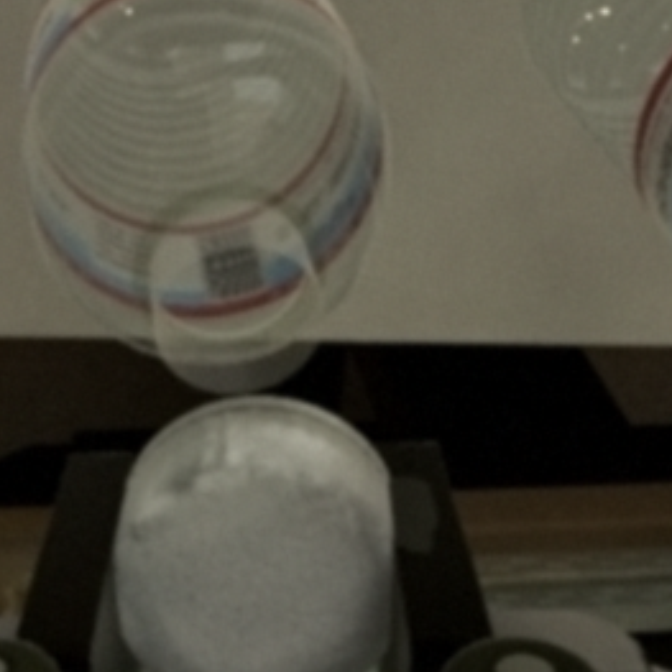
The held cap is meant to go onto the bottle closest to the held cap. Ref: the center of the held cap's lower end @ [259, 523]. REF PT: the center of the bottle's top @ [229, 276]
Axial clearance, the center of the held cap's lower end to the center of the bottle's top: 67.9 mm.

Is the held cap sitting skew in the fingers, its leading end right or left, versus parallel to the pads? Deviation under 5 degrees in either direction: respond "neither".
neither
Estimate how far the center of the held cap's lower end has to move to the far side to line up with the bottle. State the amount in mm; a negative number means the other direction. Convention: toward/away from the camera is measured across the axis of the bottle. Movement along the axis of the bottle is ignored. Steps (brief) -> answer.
Leading end at [259, 523], bottle at [229, 276]
Gap along the axis ≈ 67.9 mm
Pushed straight on, it lands at [200, 220]
Its miss has a component of 60.8 px to the near side
Scale that way ≈ 5.97 px/mm
Offset = 60.8 / 5.97 = 10.2 mm
Answer: 10.2
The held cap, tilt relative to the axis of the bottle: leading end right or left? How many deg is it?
7 degrees right
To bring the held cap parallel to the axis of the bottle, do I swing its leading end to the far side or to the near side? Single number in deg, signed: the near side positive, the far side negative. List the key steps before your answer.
Leading end at [259, 523]
10 mm back along its center line: [256, 573]
If it were straight, that would be at [272, 590]
The difference has a component of 17.3 px to the near side
At about 7.47 px/mm, that's 17.3 / 7.47 = 2.3 mm
Its tail end leans asin(2.3 / 10) = 13° that way, so its leading end points to the far side
Answer: 13
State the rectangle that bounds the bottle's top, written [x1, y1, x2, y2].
[131, 186, 326, 359]
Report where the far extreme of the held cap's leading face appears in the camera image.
[279, 637]
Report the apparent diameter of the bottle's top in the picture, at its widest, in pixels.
197
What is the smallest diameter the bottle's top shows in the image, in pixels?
171
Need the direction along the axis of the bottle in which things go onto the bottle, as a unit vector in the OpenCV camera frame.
[-0.09, -0.62, 0.78]
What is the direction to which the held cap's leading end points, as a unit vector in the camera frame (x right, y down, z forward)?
[0.07, -0.44, 0.89]
